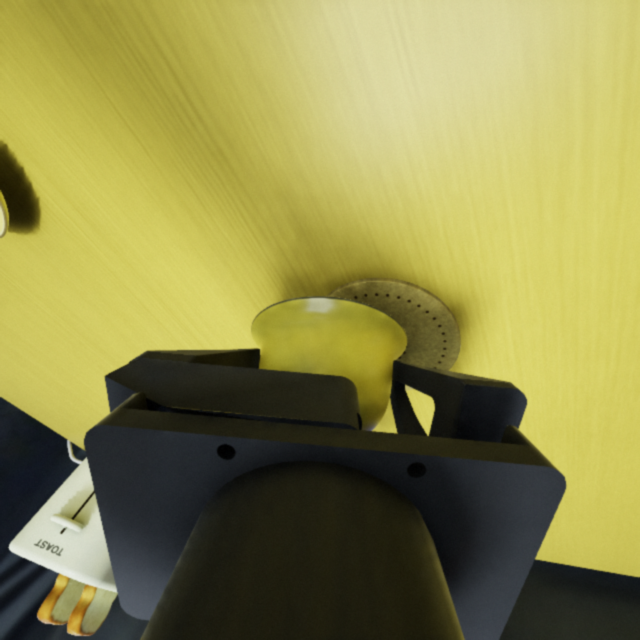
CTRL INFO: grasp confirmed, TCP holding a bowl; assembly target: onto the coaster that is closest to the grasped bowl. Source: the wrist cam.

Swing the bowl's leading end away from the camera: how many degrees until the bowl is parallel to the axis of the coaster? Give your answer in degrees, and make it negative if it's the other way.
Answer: 18
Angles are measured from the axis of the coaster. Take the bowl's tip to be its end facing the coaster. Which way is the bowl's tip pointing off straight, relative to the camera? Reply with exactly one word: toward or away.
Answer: toward
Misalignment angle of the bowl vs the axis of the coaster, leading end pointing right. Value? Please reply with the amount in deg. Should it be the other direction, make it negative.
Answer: -12
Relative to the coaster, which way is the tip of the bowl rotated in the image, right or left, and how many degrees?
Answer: Left, 12 degrees
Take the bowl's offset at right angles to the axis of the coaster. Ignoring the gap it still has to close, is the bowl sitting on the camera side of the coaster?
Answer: Yes
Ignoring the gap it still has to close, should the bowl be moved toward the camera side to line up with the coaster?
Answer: No
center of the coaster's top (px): [379, 345]
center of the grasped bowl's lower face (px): [327, 341]
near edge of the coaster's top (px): [400, 283]
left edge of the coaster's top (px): [309, 327]
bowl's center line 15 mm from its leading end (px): [325, 364]
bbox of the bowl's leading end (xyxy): [251, 295, 406, 370]
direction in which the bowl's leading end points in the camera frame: [0.08, -0.84, 0.53]
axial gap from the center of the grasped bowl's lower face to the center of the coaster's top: 18 mm
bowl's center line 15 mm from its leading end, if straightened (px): [321, 359]
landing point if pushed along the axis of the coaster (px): [334, 322]
